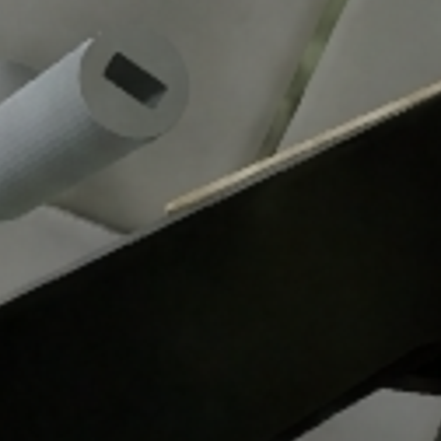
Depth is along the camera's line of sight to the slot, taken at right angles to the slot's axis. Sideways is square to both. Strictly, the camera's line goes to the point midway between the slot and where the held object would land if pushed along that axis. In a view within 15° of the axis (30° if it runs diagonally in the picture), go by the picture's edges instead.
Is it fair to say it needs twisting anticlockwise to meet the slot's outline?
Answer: No
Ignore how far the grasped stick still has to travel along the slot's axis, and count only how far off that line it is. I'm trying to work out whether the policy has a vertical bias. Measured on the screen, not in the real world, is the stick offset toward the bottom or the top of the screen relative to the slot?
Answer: Bottom
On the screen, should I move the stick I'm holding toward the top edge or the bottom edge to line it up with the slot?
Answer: top
